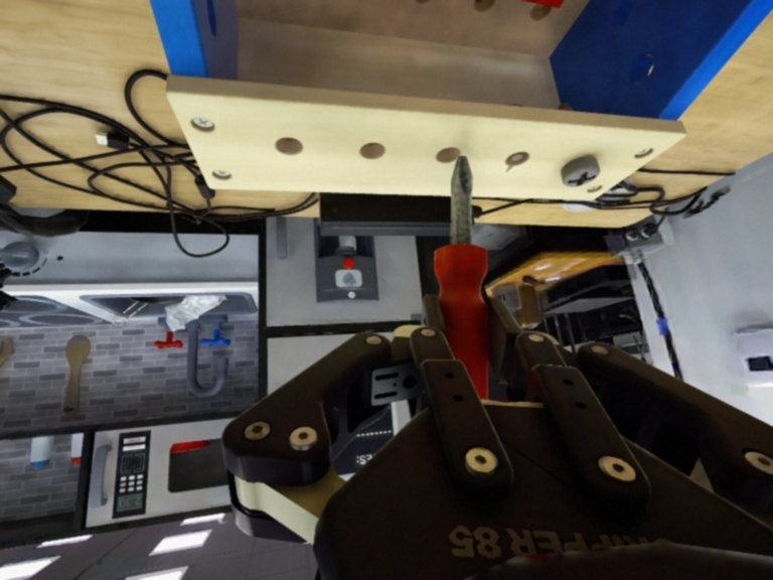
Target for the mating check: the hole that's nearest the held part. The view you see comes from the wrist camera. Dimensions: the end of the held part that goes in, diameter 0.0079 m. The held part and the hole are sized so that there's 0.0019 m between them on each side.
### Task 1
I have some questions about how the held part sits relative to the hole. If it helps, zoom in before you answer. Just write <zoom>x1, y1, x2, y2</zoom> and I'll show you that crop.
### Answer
<zoom>410, 100, 520, 210</zoom>
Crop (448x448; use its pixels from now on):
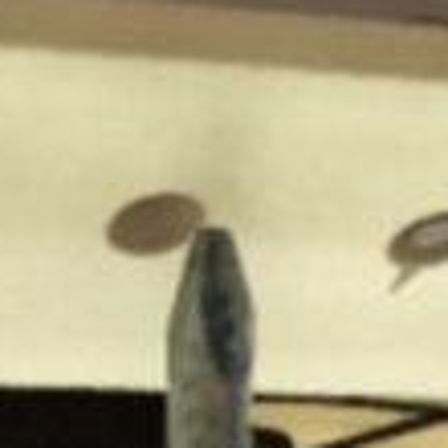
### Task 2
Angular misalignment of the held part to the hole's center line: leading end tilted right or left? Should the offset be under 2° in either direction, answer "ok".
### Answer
Right
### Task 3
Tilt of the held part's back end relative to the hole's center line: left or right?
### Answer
Left
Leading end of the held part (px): [212, 234]
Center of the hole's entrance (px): [156, 225]
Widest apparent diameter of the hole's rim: 96 px
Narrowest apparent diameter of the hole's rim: 54 px
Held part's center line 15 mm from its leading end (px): [210, 340]
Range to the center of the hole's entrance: 20.8 cm
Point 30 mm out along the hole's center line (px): [188, 435]
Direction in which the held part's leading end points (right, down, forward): [0.07, -0.97, 0.25]
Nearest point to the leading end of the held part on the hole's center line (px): [160, 253]
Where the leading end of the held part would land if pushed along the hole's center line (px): [207, 206]
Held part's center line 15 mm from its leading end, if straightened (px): [229, 339]
